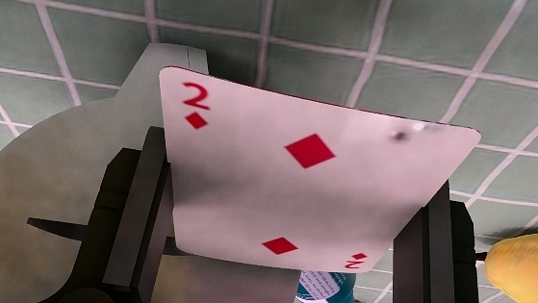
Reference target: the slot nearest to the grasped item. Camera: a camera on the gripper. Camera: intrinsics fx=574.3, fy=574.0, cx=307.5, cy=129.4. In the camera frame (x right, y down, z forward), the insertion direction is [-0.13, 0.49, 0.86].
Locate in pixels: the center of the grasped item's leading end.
[273, 264]
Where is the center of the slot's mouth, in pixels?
[130, 240]
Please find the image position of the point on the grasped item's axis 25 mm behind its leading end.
[283, 233]
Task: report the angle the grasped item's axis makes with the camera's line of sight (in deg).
19
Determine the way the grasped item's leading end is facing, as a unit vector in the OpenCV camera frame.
[-0.15, 0.52, 0.84]
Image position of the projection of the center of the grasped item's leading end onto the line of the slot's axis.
[128, 237]
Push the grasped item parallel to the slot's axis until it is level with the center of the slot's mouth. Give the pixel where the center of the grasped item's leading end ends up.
[272, 267]
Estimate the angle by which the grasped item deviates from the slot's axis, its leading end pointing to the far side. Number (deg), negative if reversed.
-1
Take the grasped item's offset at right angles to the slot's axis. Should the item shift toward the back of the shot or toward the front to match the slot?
Toward the back
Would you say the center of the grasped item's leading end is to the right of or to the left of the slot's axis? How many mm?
40.5 mm right
